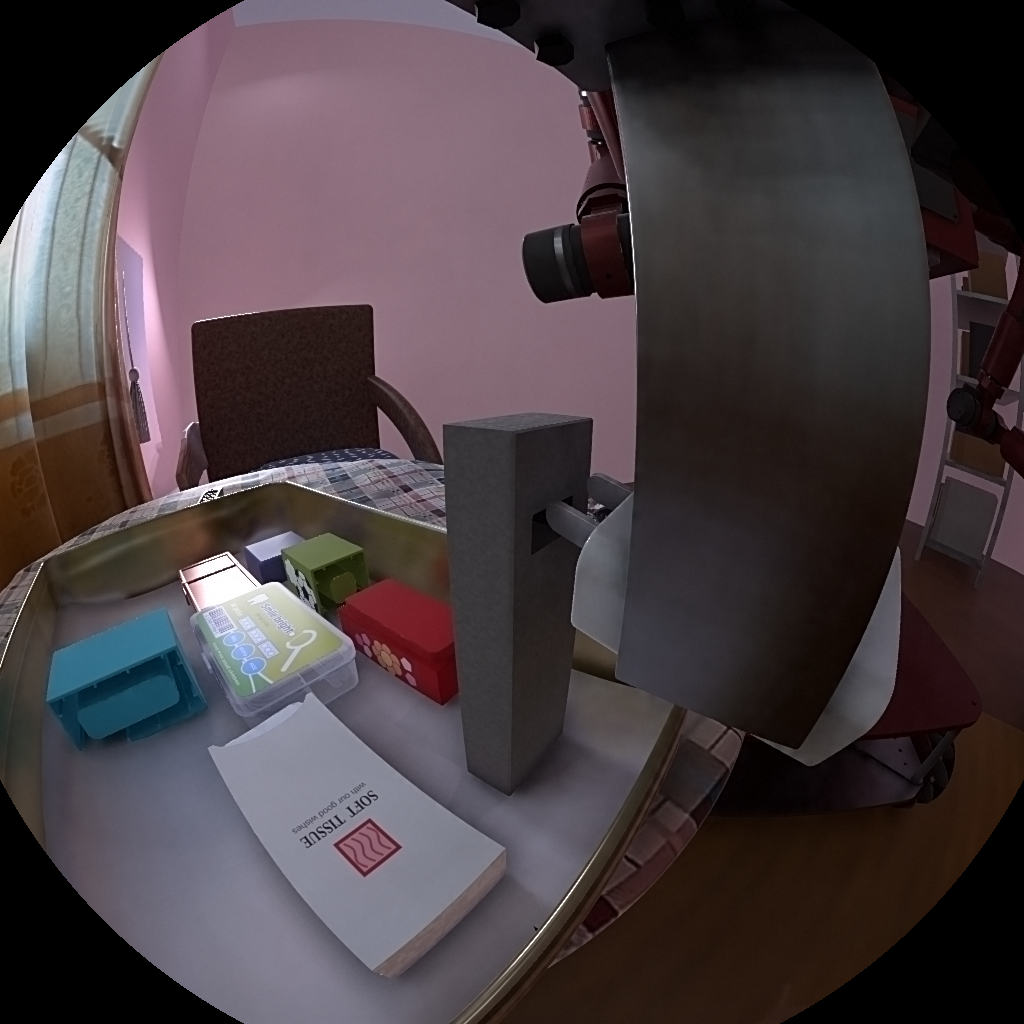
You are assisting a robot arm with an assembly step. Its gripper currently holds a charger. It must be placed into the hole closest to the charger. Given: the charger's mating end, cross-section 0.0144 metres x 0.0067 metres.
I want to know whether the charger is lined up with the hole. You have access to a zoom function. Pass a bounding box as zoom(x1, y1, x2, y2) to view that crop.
zoom(430, 390, 640, 600)
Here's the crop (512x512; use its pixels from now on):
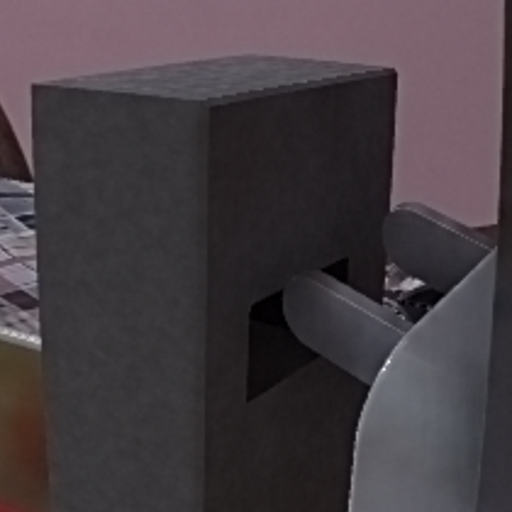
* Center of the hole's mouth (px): (301, 325)
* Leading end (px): (337, 258)
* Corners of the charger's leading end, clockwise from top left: (281, 269), (390, 192), (384, 247), (279, 328)
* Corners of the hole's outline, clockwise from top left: (249, 305), (348, 255), (343, 341), (246, 404)
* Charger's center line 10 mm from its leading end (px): (445, 310)
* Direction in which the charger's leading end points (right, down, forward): [-0.73, -0.41, 0.55]
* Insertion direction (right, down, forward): [-0.81, -0.20, 0.55]
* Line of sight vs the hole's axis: 63°
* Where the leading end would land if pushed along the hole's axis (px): (314, 253)

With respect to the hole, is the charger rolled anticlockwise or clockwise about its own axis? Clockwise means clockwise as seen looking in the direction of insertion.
Anticlockwise

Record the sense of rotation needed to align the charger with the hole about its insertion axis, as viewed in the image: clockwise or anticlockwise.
clockwise

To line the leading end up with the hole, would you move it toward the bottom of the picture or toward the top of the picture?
Down

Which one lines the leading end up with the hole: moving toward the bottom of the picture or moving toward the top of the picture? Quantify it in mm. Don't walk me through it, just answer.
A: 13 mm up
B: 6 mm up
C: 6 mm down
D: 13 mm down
C

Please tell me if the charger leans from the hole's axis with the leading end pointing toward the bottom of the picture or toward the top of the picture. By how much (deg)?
Up, 12°

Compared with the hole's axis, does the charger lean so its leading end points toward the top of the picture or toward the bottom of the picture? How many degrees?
Up, 12°

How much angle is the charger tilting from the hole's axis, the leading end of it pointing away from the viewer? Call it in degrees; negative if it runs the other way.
1

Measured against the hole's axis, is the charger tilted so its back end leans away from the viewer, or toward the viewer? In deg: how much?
Toward, 1°
